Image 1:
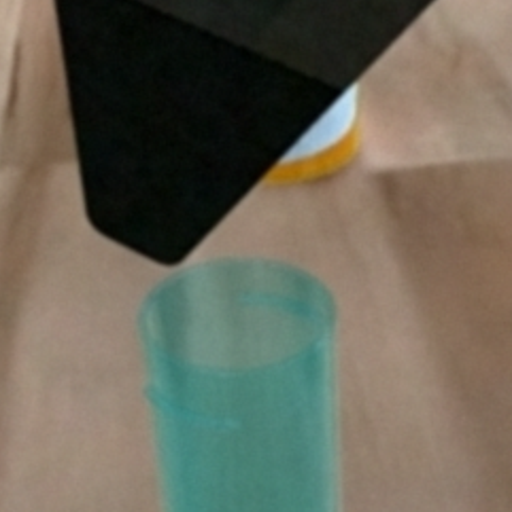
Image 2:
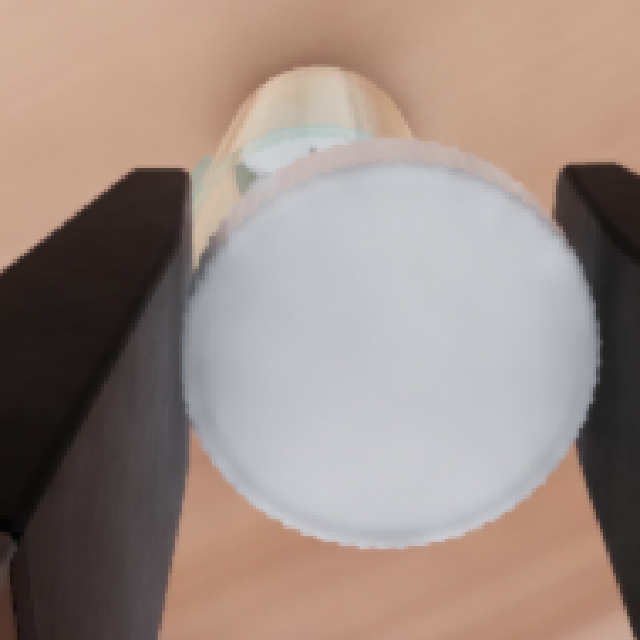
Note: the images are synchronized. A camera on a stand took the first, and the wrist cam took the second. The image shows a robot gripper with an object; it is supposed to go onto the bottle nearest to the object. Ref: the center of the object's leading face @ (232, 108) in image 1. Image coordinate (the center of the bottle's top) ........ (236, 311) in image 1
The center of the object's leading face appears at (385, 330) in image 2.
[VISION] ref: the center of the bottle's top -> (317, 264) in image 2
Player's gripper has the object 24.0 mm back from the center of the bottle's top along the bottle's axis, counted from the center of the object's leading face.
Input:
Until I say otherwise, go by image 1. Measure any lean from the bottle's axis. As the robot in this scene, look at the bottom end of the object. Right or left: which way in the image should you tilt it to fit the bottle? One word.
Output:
right
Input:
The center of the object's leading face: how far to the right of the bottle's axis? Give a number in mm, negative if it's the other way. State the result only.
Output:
1.2
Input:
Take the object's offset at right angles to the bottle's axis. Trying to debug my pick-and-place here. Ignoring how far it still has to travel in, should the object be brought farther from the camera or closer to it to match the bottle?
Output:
Closer
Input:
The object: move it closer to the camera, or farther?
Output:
Closer
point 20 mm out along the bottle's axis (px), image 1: (225, 160)
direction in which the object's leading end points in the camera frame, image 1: [0.01, 0.89, 0.46]
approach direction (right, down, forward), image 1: [0.09, 0.89, 0.44]
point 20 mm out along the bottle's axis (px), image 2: (317, 325)
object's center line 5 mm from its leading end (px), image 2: (390, 356)
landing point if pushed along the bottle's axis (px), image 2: (373, 256)
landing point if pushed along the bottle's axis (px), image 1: (245, 289)
